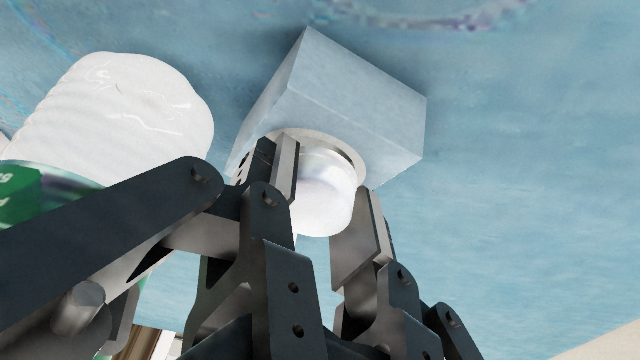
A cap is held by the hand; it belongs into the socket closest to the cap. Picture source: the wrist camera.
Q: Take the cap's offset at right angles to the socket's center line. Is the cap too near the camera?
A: Yes

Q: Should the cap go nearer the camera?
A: No

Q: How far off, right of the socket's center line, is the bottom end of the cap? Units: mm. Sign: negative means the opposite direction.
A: 3.7

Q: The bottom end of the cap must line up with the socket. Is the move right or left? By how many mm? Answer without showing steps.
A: 3.7 mm left

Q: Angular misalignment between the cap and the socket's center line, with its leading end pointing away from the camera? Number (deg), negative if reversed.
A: 11

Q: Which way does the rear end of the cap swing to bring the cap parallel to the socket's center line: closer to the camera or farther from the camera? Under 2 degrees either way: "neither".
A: farther

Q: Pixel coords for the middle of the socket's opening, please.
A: (310, 165)

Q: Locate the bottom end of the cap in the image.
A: (318, 174)

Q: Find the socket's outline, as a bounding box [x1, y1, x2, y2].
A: [266, 135, 355, 189]

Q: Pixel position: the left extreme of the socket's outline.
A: (265, 154)

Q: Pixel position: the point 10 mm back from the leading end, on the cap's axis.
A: (313, 193)

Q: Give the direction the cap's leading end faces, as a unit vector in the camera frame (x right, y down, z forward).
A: [0.18, -0.71, 0.69]

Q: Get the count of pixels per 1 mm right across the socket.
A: 2.6

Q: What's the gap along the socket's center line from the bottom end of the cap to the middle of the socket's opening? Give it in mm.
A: 4.7 mm

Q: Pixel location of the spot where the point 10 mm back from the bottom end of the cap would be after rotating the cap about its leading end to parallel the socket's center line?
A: (312, 196)

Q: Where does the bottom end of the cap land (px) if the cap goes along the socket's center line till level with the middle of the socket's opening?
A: (320, 164)

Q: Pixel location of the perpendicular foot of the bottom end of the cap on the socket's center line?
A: (307, 174)
